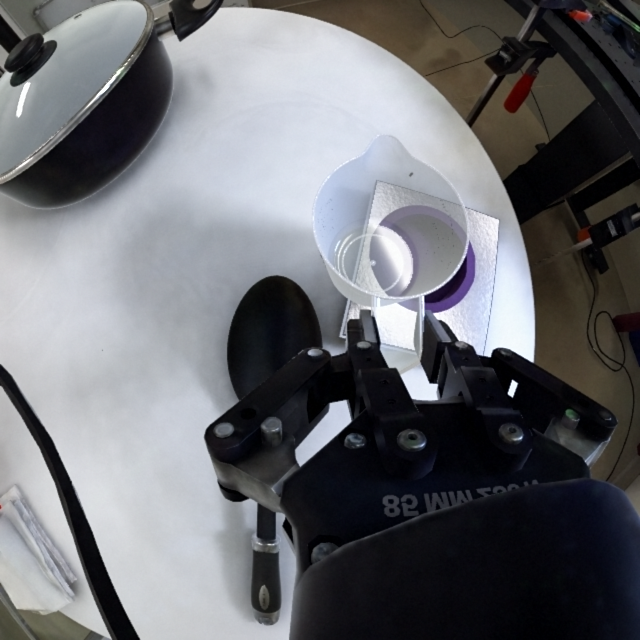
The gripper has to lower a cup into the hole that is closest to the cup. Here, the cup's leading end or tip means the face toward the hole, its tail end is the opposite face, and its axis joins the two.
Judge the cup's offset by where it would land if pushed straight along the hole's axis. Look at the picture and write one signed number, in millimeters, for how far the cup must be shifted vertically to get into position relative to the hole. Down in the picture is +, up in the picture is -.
-7.7 mm
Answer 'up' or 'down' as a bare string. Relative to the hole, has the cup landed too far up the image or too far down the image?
down
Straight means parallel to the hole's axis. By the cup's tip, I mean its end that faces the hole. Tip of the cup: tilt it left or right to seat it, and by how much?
Left by 3°
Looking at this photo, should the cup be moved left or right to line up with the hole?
It should be moved right.
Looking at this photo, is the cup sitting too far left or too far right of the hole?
It's sitting too far left.
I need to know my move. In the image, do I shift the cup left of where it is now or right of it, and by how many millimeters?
Right of it, 43.7 mm
